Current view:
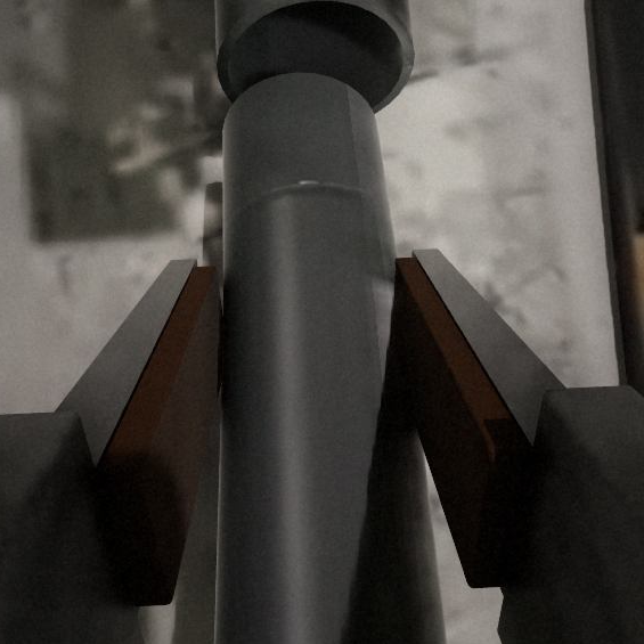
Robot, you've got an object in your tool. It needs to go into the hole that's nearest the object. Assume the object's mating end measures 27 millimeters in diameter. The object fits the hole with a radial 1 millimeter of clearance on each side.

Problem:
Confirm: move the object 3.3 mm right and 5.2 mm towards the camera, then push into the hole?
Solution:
Not yet. Tilt the object's back end 14° away from the camera, pivoting on its leading end. Then make that move, and guide it straight in.
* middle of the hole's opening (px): (315, 70)
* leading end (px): (300, 140)
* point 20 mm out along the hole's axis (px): (322, 180)
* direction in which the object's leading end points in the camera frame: [-0.04, -0.91, 0.40]
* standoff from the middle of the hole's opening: 9.4 mm
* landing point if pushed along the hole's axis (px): (297, 92)
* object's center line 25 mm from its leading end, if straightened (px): (309, 276)
